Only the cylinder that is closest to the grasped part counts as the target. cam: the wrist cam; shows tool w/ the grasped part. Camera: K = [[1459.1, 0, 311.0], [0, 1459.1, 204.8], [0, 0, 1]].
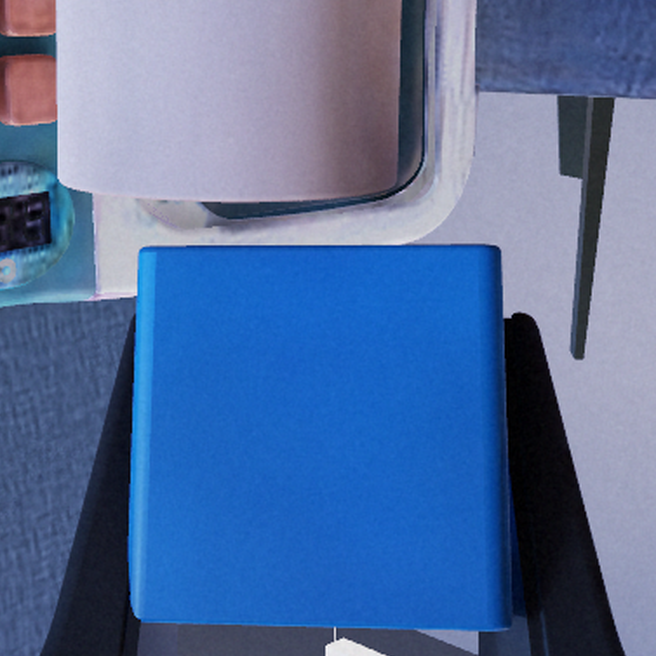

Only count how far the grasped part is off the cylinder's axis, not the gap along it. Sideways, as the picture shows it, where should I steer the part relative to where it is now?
Further left

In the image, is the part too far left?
No

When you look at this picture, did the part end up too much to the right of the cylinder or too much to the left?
right

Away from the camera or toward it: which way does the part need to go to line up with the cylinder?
toward

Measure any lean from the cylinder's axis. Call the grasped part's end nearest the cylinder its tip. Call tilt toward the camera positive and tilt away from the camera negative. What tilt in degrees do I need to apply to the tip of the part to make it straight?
+15.3°
